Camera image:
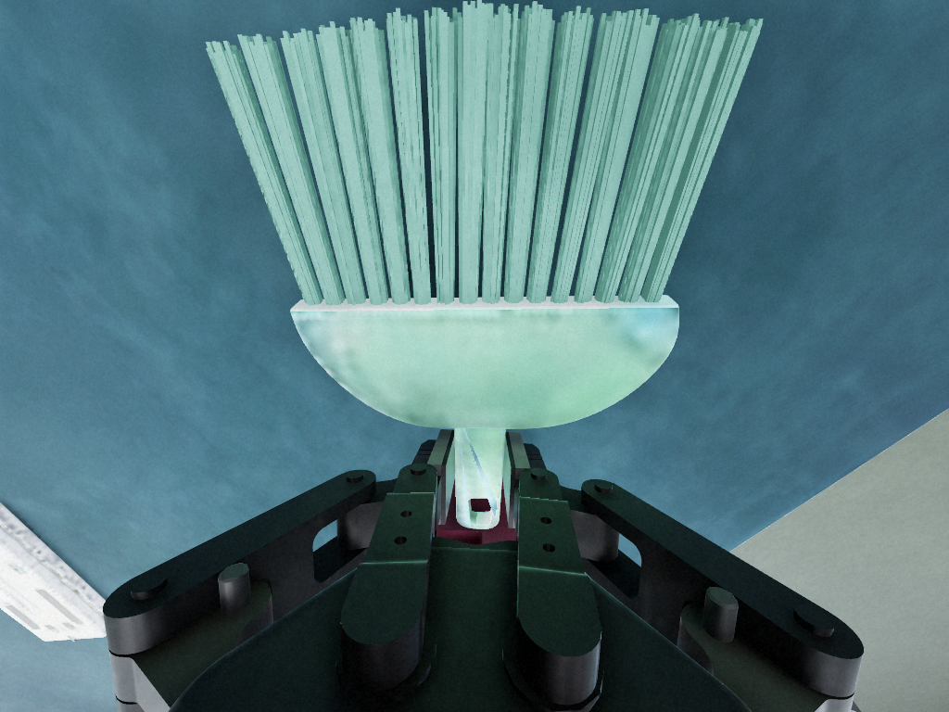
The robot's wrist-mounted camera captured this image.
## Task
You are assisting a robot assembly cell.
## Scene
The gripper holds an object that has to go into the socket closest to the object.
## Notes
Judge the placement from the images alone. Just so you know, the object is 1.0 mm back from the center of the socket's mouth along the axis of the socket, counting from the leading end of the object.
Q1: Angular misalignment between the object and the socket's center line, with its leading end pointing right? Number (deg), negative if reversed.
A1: 1

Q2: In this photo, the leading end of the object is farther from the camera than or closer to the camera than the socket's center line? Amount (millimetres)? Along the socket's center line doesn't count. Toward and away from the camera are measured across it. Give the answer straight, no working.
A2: farther, 11.1 mm

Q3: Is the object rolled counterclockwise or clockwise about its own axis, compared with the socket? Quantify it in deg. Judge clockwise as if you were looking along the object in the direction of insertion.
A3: clockwise, 1 degree

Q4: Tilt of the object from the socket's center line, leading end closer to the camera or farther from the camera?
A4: farther

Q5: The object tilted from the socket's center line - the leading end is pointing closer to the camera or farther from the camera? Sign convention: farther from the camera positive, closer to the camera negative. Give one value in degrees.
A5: 8
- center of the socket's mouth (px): (455, 542)
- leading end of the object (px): (478, 522)
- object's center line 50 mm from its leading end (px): (480, 458)
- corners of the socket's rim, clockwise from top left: (430, 529), (482, 531), (482, 556), (426, 555)
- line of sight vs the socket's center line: 36 degrees
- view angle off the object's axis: 31 degrees
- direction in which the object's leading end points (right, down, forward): [-0.01, 0.83, 0.55]
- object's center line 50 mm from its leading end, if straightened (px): (481, 447)
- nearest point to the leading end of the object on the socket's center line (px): (455, 541)
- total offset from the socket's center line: 15.9 mm
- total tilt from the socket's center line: 8 degrees
